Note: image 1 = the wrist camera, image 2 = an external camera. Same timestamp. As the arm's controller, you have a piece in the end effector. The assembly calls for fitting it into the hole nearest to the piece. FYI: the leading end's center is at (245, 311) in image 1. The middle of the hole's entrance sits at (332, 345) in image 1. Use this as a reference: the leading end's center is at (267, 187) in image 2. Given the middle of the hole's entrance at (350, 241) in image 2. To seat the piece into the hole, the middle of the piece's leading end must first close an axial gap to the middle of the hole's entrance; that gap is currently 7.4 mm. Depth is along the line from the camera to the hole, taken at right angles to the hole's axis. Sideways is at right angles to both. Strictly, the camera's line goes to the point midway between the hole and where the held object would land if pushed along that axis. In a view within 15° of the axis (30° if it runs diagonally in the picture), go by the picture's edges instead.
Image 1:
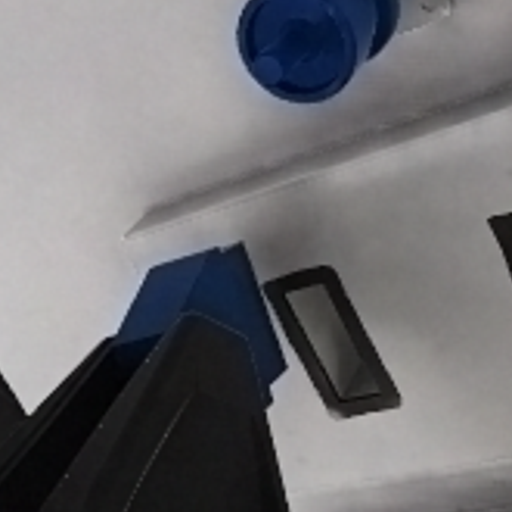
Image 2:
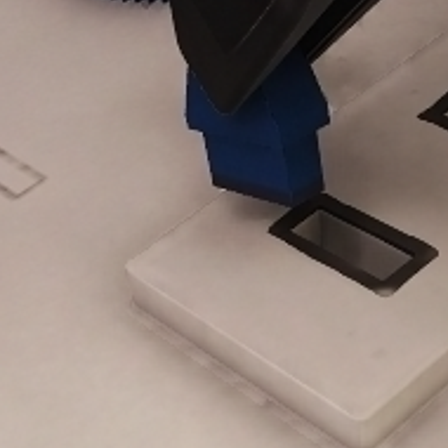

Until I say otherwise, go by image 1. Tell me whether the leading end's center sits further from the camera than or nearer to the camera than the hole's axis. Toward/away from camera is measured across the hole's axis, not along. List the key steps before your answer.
Image 1: leading end at (245, 311), hole at (332, 345)
Image 2: leading end at (267, 187), hole at (350, 241)
Let g be the gap along the axis, d the offset away from image 1's camera, and s the offset to the right in image 1
s ≈ -12.5 mm
In image 1 it looks 2.2 mm out along the axis: 0.65 g + 0.76 d + 0.05 s = 2.2
In image 2 it looks 8.7 mm out along the axis: 0.76 g - 0.64 d - 0.1 s = 8.7
Solving: g = 7.5 mm, d = -2.7 mm
Final answer: nearer

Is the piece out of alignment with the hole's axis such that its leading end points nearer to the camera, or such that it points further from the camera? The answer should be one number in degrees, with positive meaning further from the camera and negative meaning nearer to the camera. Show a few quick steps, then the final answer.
Leading end at (245, 311)
10 mm back along its center line: (213, 334)
If it were straight, that would be at (213, 352)
The difference has a component of 13.2 px nearer to the camera
At about 5.66 px/mm, that's 13.2 / 5.66 = 2.3 mm
Its rear end leans asin(2.3 / 10) = 13° that way, so its leading end points further from the camera
Final answer: +13

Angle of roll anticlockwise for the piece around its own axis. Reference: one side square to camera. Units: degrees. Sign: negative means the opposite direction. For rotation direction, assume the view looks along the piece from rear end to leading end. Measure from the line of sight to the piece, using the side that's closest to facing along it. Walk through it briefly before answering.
Across its leading end, its midline runs from (222, 247) to (268, 373)
Square to the camera, that would run from (204, 256) to (286, 365)
So it's rolled about 19° clockwise
Final answer: -19

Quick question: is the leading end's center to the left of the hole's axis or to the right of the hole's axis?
left
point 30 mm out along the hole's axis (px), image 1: (246, 483)
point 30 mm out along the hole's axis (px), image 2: (344, 59)
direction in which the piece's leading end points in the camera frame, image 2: [0.23, 0.78, 0.58]
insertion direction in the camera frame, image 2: [0.18, 0.61, 0.78]
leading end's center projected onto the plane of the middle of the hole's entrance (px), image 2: (271, 226)
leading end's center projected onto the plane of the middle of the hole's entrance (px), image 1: (266, 282)

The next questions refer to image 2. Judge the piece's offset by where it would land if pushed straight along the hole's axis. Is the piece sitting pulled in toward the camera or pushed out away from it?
Pushed out away from the camera, 5.2 mm.

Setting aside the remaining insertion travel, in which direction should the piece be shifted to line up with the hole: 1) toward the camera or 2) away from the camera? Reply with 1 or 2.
1
